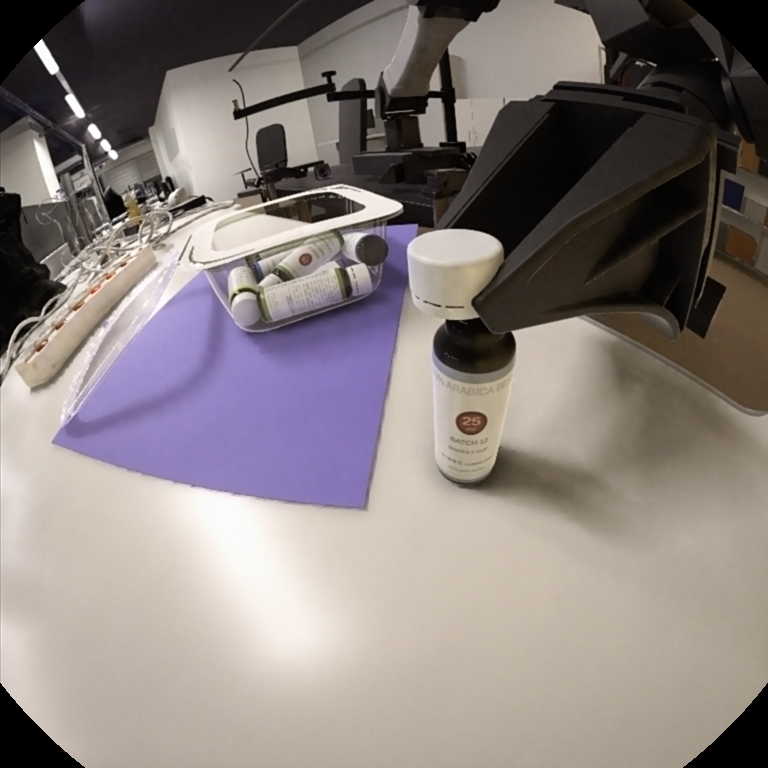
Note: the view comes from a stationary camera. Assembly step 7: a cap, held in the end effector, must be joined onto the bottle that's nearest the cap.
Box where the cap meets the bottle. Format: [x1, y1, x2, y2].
[390, 210, 550, 370]
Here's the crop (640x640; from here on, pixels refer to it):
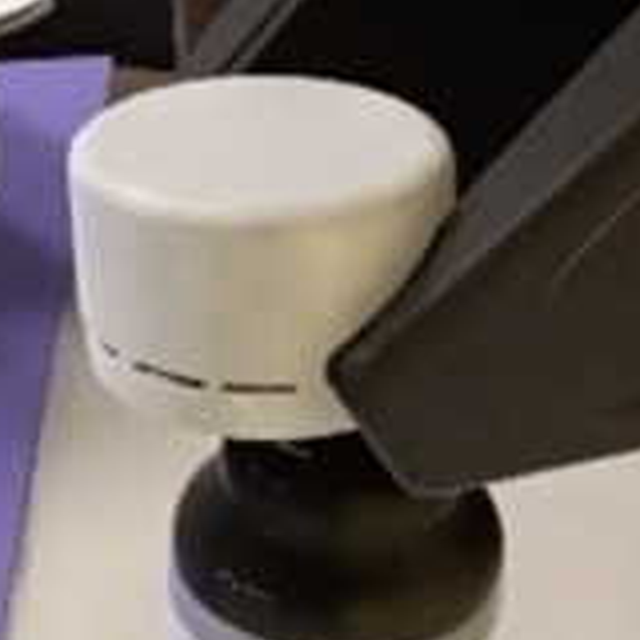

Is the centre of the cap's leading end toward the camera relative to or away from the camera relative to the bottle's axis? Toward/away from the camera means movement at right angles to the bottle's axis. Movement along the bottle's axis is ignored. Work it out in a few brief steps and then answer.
Lower end at [265, 343], bottle at [344, 410]
Gap along the axis ≈ 7.0 mm
Pushed straight on, it lands at [266, 441]
Its miss has a component of 33.9 px toward the camera
Scale that way ≈ 8.52 px/mm
Offset = 33.9 / 8.52 = 4.0 mm
Answer: toward

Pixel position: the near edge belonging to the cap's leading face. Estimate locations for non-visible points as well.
[259, 443]

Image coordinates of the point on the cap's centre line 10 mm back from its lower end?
[261, 190]

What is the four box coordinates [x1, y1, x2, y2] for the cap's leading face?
[89, 263, 441, 443]

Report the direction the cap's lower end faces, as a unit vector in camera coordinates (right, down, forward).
[0.14, 0.71, 0.69]

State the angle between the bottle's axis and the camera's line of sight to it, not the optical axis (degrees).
58 degrees

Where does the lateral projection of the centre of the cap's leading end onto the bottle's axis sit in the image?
[347, 314]
